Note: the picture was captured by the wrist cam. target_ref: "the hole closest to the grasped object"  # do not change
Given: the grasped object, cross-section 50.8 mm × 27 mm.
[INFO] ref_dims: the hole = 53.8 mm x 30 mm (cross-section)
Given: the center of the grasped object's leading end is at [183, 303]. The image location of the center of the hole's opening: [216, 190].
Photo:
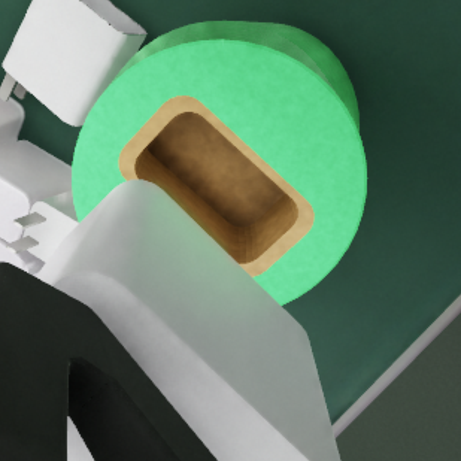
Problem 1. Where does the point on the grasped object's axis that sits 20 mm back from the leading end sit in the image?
[176, 348]
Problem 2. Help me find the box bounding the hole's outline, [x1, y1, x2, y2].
[125, 102, 307, 271]
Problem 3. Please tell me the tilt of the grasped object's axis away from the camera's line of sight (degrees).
23
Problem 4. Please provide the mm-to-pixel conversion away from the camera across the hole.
2.9
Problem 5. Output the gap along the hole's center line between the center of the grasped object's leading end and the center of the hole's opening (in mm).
99
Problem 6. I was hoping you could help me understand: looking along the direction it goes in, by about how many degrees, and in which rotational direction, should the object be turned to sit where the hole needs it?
2° counterclockwise
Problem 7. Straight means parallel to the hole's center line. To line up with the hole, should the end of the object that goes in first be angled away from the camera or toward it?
toward
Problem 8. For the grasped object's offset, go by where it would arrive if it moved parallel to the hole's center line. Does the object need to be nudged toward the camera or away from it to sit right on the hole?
Away from it
